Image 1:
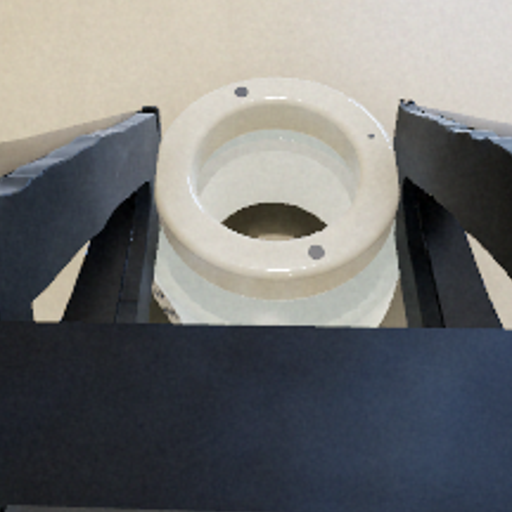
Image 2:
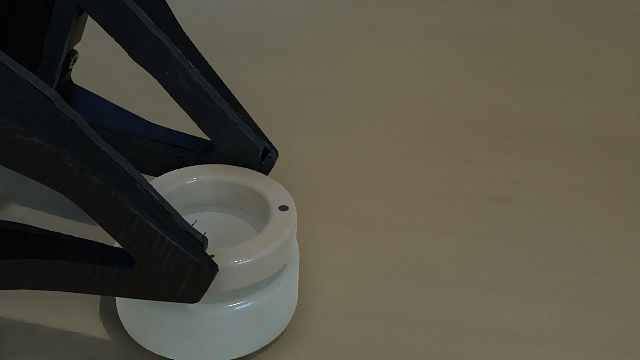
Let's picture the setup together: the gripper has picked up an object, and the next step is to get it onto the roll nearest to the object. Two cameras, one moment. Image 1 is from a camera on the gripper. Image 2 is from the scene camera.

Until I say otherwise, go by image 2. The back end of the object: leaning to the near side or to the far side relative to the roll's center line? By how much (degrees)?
Far side, 0.5 degrees
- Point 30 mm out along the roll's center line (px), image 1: (278, 93)
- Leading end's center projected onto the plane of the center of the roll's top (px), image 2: (213, 247)

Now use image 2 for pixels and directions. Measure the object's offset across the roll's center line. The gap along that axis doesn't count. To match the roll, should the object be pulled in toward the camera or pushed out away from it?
Pushed out
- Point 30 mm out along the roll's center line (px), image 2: (201, 138)
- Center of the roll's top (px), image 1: (274, 212)
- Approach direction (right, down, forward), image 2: [-0.04, 0.81, 0.58]
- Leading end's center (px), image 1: (275, 194)
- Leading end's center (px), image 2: (212, 238)
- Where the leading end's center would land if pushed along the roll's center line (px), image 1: (274, 203)

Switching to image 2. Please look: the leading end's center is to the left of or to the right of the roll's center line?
Right

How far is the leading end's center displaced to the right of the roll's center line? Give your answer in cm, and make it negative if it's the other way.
+0.17
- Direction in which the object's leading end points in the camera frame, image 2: [-0.05, 0.82, 0.57]
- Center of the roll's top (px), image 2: (206, 245)
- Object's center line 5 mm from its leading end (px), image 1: (275, 176)

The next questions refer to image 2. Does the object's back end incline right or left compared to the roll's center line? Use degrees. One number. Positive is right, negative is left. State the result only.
+0.4
